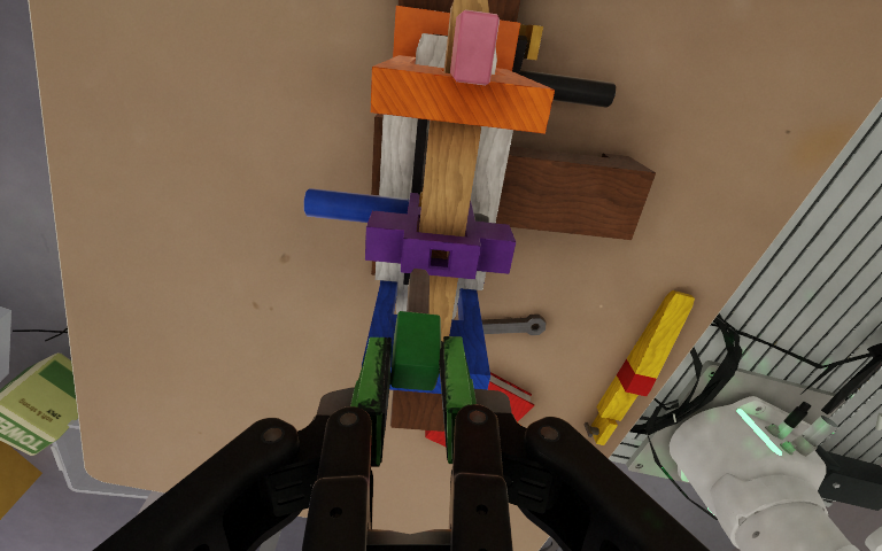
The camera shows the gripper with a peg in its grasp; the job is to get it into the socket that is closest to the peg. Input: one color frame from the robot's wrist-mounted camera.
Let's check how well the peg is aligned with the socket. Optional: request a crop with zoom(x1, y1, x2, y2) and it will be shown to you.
zoom(370, 210, 490, 330)
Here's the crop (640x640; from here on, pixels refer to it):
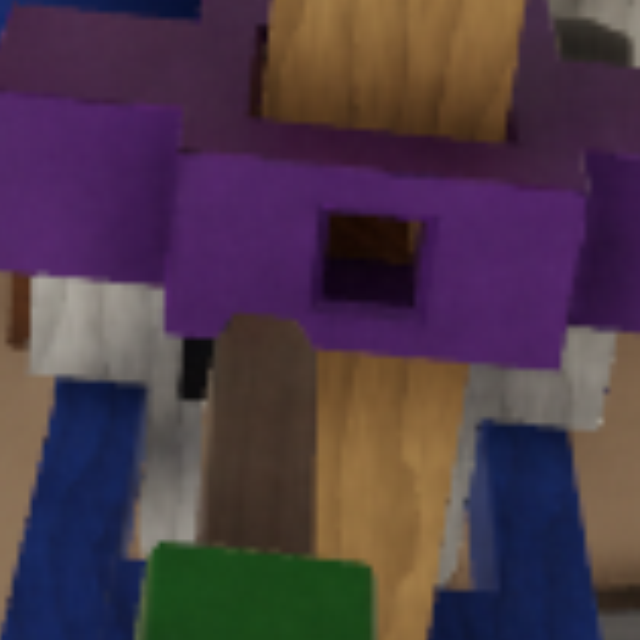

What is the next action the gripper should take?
Swing the peg's rear end 15 degrees to the near side, pivoting on its leading end. Roll it 3 degrees counterclockwise, as seen from its rear end. Move the peg 0.0092 m right and 0.0028 m to the far side. Then guide it straight in.

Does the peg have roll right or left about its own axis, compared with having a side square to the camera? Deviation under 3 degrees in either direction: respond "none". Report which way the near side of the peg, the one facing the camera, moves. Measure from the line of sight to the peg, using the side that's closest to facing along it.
Right

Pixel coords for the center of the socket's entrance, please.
x=373, y=264

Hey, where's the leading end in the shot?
x=261, y=336

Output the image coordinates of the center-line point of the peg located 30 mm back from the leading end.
x=250, y=633

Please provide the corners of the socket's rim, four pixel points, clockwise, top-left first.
x=325, y=211, x=432, y=222, x=419, y=316, x=314, y=306

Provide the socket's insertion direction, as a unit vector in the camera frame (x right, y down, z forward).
[-0.01, -0.48, 0.88]

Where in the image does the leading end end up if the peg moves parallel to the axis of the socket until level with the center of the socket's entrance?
x=269, y=232

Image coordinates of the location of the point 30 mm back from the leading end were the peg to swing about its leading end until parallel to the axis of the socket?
x=246, y=548

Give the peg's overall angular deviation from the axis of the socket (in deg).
15 degrees
